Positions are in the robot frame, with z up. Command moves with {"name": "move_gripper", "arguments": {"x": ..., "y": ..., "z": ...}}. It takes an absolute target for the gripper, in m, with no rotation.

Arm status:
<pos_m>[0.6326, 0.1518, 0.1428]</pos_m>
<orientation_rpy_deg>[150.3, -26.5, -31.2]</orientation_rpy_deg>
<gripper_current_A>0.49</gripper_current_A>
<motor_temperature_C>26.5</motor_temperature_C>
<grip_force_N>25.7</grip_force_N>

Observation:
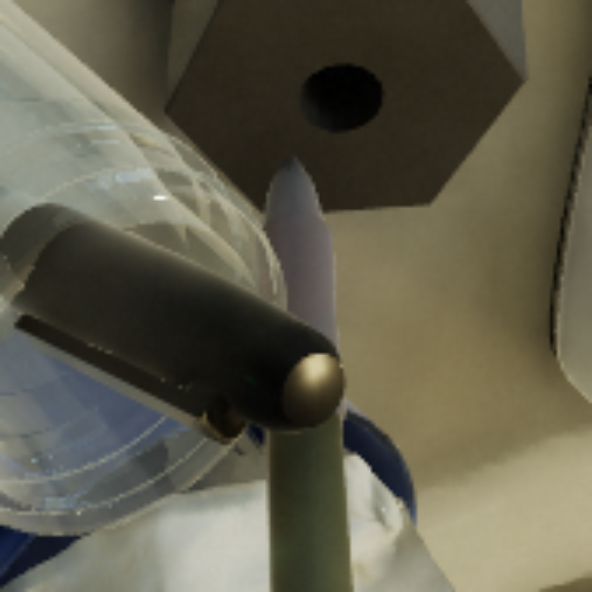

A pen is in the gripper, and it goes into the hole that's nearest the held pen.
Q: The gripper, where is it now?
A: [0.6326, 0.1518, 0.1428]
